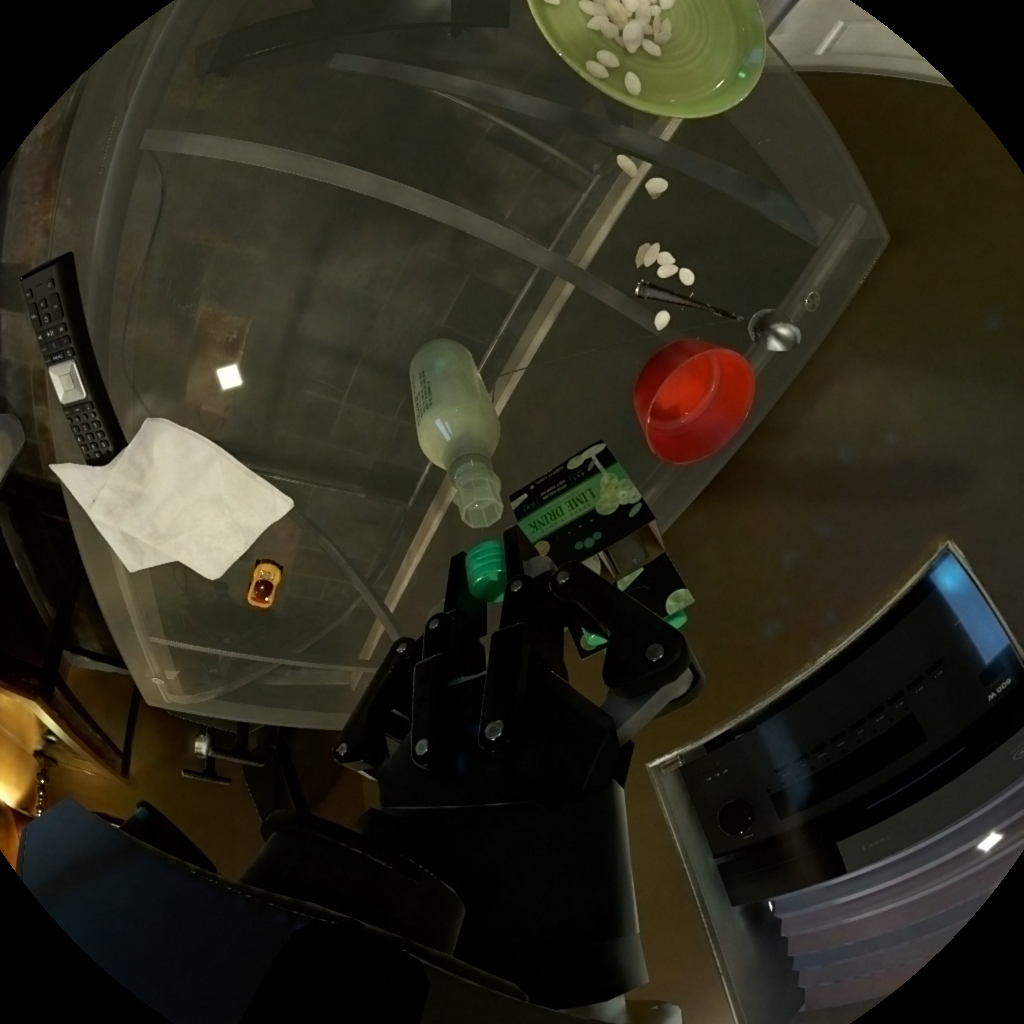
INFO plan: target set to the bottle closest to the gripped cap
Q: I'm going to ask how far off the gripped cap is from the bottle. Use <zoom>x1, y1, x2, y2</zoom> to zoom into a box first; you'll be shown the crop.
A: <zoom>420, 470, 560, 610</zoom>
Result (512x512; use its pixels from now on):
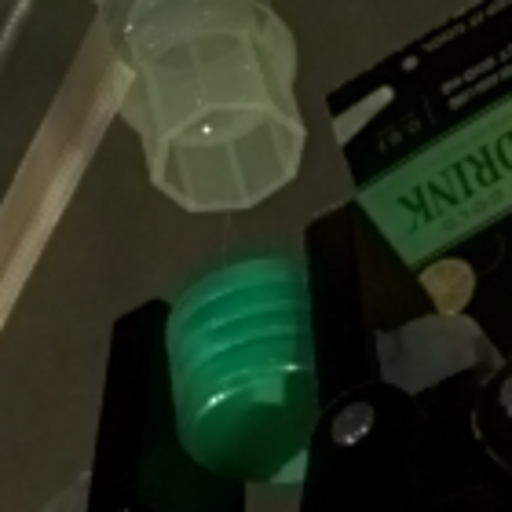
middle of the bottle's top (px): (228, 157)
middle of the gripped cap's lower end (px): (266, 319)
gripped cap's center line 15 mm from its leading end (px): (281, 416)
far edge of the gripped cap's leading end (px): (283, 375)
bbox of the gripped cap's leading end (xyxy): [165, 253, 365, 378]
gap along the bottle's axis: 15 mm
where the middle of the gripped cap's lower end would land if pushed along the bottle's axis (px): (242, 234)
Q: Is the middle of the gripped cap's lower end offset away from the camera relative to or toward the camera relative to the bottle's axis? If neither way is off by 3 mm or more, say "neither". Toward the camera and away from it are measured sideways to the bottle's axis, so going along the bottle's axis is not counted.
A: away
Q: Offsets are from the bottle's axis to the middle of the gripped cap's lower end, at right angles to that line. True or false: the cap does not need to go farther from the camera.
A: True
